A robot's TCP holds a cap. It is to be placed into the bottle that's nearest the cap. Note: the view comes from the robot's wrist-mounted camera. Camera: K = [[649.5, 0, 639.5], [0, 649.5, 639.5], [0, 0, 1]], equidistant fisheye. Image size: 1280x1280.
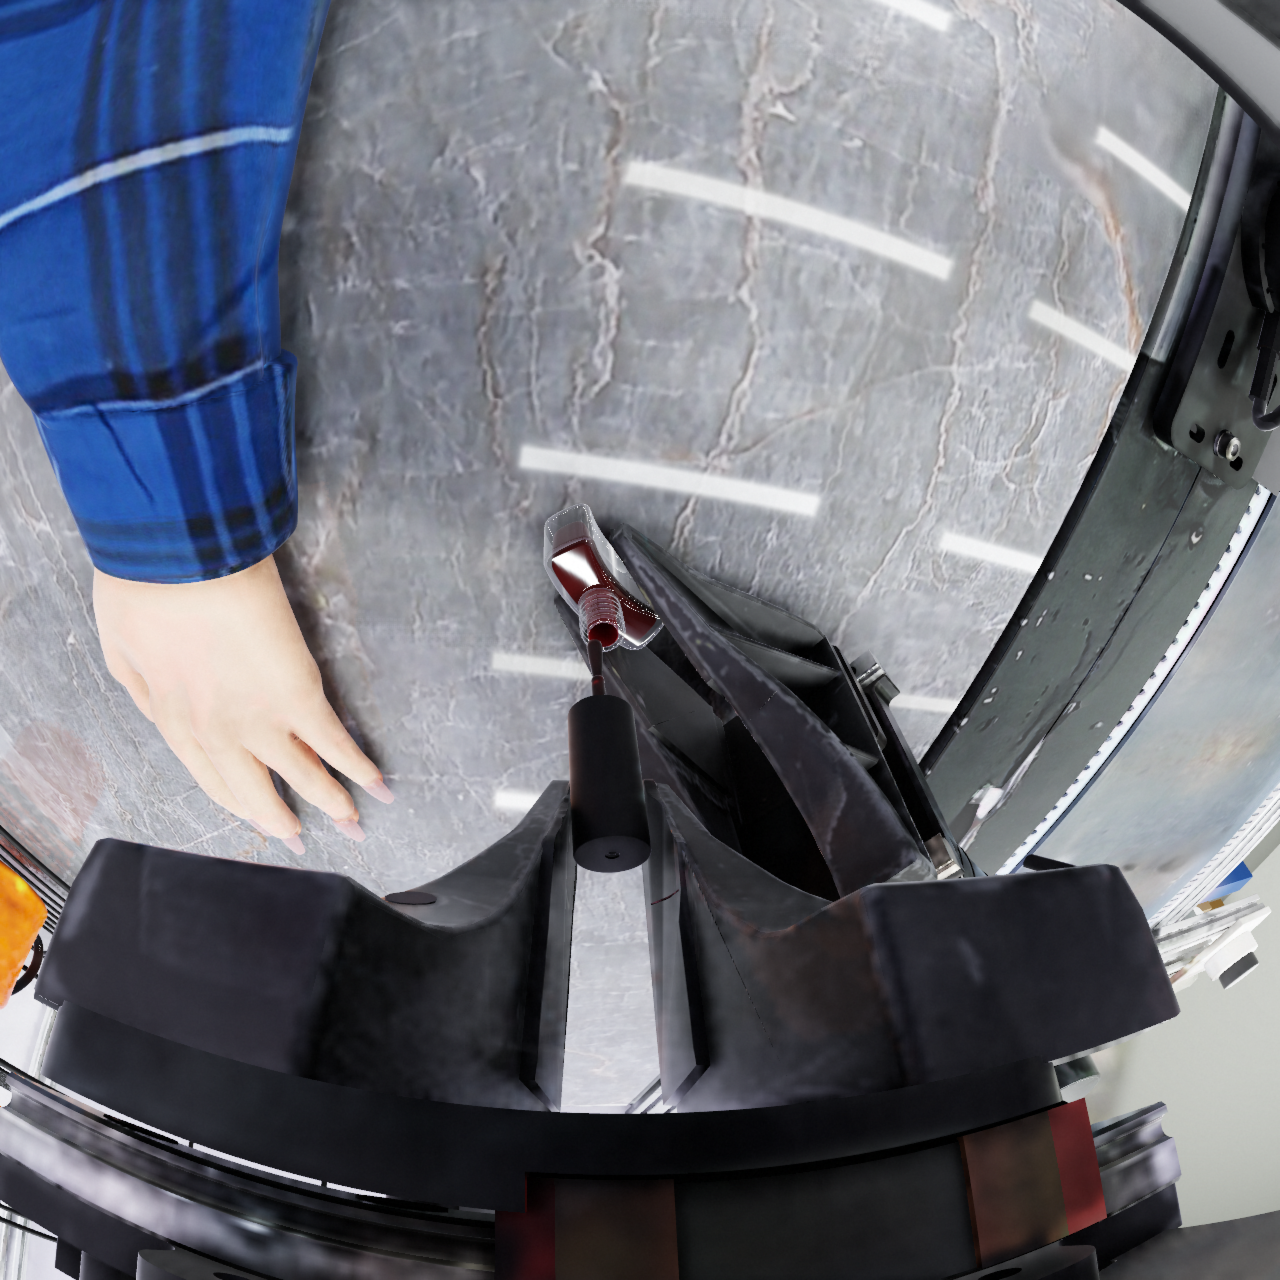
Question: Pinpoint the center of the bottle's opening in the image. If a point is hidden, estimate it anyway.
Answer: [603, 635]

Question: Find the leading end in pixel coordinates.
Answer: [594, 643]

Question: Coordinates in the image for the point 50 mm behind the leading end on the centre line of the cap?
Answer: [607, 809]

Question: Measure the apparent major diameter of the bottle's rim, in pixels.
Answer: 29 px

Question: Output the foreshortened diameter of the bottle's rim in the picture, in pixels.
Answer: 23 px

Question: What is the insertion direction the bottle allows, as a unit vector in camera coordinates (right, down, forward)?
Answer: [-0.09, -0.59, 0.80]

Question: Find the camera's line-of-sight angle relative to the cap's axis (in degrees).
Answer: 42 degrees

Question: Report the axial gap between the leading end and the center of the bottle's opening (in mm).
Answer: 3.2 mm

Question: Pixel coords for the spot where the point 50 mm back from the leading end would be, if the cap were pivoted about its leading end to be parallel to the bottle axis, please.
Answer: [604, 794]

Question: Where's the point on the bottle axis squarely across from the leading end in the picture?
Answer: [603, 642]

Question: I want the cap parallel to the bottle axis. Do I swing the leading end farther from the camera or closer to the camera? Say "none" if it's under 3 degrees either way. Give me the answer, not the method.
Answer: farther
